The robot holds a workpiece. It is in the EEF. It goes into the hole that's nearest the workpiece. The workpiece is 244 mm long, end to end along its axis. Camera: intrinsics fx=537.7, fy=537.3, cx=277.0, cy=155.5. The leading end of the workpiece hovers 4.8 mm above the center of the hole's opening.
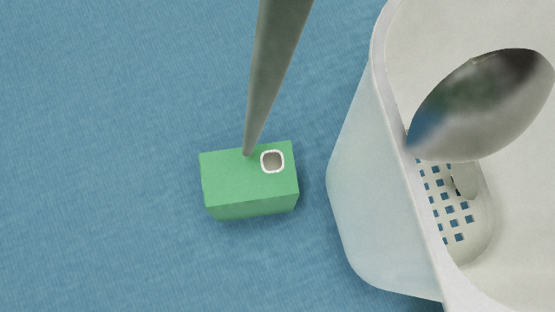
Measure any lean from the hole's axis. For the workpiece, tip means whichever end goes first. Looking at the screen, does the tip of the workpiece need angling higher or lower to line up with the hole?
Lower

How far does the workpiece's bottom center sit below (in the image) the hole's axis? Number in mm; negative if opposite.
-2

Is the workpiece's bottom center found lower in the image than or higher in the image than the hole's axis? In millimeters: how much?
2 mm higher

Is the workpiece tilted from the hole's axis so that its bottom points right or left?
Left

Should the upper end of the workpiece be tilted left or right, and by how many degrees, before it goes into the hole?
Left, 5 degrees

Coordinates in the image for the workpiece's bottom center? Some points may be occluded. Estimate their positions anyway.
(246, 152)

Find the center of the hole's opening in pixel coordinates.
(272, 161)

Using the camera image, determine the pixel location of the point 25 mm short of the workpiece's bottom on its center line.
(250, 137)

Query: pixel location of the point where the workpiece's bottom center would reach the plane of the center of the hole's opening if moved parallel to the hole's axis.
(247, 155)

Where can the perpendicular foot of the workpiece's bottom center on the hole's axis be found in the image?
(272, 158)

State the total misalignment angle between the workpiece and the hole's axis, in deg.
5
